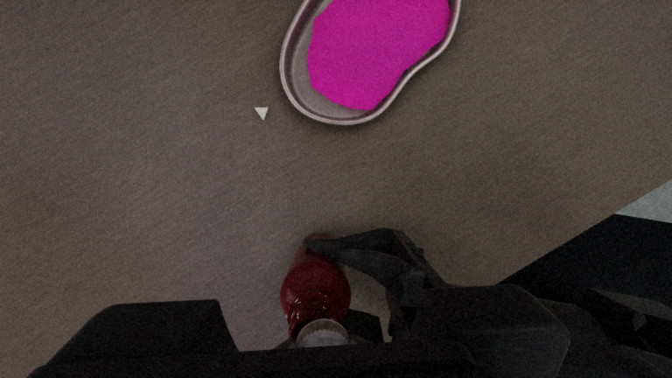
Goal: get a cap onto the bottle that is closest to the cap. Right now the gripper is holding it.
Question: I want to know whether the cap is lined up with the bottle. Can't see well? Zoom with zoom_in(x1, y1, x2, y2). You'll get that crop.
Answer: zoom_in(260, 278, 360, 378)
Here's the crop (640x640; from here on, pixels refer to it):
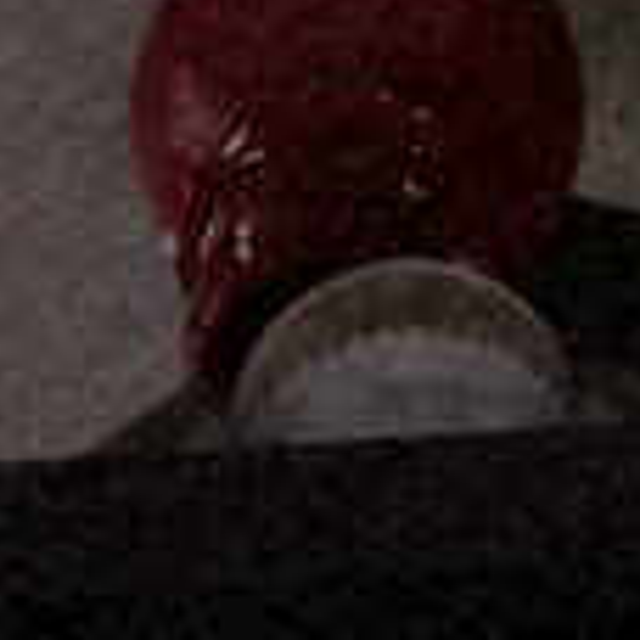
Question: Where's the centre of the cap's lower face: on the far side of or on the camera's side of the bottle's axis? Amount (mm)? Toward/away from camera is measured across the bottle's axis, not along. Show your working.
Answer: Leading end at (404, 427), bottle at (329, 377)
Gap along the axis ≈ 3.1 mm
Pushed straight on, it lands at (405, 404)
Its miss has a component of 23.2 px away from the camera
Scale that way ≈ 10.76 px/mm
Offset = 23.2 / 10.76 = 2.2 mm
Answer: Far side, 2.2 mm
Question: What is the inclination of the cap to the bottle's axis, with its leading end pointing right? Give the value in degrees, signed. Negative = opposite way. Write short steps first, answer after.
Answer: Leading end at (404, 427)
10 mm back along its center line: (408, 506)
If it were straight, that would be at (401, 509)
The difference has a component of 7.4 px right
At about 12.35 px/mm, that's 7.4 / 12.35 = 0.6 mm
Its rear end leans asin(0.6 / 10) = 3° that way, so its leading end points left
Answer: -3
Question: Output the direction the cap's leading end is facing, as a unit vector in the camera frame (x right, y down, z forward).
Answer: [-0.09, -0.05, 0.99]
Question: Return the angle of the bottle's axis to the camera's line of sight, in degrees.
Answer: 34°
